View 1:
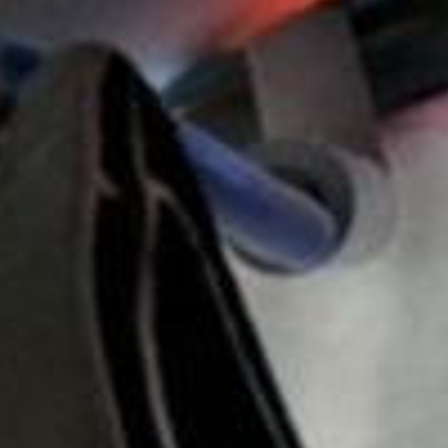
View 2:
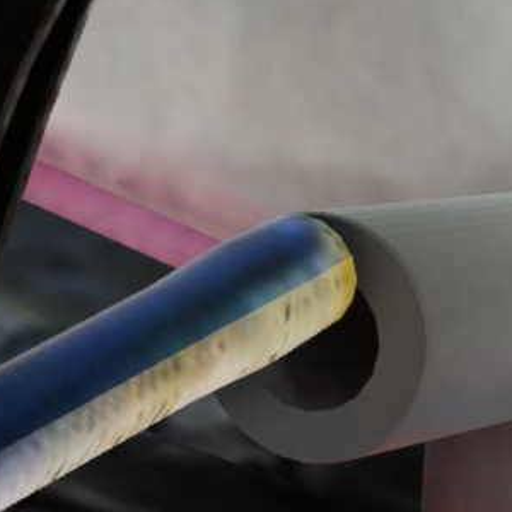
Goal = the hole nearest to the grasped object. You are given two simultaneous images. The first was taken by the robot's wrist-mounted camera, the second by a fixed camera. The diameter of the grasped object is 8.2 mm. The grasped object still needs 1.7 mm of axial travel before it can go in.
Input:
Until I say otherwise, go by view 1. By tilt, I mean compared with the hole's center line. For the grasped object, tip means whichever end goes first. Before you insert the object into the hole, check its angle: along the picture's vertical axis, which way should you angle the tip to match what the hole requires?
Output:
Up

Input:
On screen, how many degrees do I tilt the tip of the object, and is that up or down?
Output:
10°, up

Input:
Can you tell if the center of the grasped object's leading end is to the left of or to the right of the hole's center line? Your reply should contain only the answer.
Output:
right

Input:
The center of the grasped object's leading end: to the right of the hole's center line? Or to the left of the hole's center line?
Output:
right

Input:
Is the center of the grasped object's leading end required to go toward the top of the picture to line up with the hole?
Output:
yes
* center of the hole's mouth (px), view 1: [283, 205]
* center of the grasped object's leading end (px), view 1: [302, 237]
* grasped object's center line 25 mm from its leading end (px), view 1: [233, 196]
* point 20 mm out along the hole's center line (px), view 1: [245, 201]
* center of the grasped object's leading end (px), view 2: [302, 272]
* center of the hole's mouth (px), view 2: [311, 339]
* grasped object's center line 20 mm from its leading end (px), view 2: [157, 351]
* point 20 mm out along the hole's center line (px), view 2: [172, 362]
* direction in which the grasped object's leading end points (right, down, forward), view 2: [0.30, -0.34, 0.89]
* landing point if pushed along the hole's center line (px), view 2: [312, 270]
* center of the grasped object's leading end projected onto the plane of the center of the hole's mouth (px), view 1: [305, 237]
